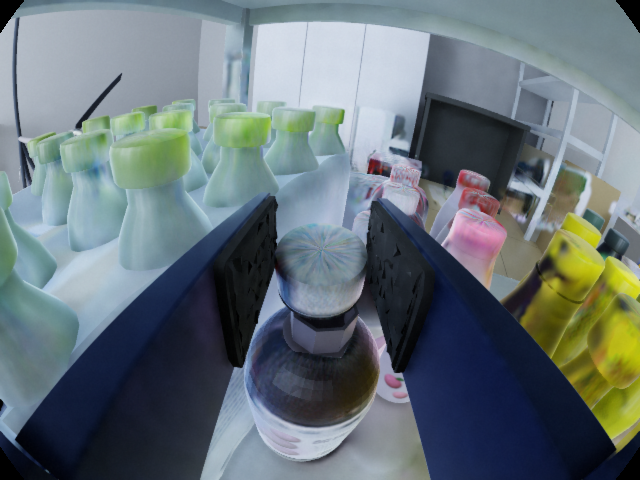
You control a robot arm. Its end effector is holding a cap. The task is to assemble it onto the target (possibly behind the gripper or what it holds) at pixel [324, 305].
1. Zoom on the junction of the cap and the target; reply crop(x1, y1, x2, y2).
crop(240, 220, 390, 370)
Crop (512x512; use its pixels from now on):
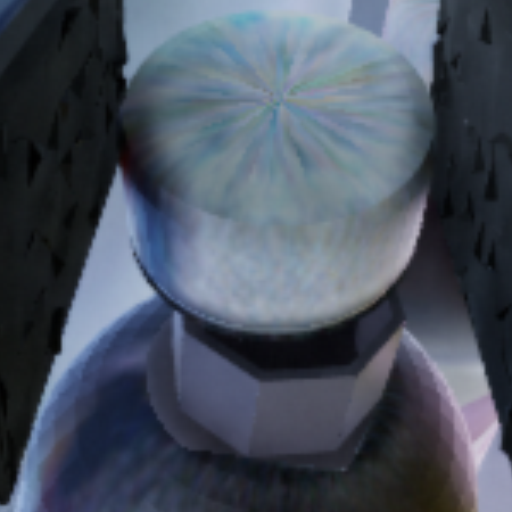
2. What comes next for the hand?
Swing the cap's upper end 3.8 deg right and 8.5 deg away from the camera, pivoting on its lower end. Shift the cap 3.1 mm right and 4.5 mm towards the camera. Then slide it straight on.
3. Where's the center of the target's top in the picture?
[290, 291]
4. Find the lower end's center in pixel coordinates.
[273, 219]
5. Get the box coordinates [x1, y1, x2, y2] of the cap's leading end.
[129, 119, 416, 340]
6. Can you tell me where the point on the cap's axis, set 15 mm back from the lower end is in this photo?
[276, 123]
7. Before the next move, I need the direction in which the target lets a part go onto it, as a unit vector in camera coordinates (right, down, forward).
[-0.11, 0.83, 0.54]
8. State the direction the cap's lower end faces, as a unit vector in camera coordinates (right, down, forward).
[-0.02, 0.76, 0.65]
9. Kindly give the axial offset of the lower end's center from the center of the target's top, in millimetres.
6.4 mm
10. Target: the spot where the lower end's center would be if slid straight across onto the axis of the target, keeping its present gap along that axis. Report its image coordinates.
[297, 251]
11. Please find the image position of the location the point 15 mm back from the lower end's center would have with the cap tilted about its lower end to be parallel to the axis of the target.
[289, 110]
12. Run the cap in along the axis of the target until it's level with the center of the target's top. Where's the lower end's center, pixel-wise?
[267, 259]
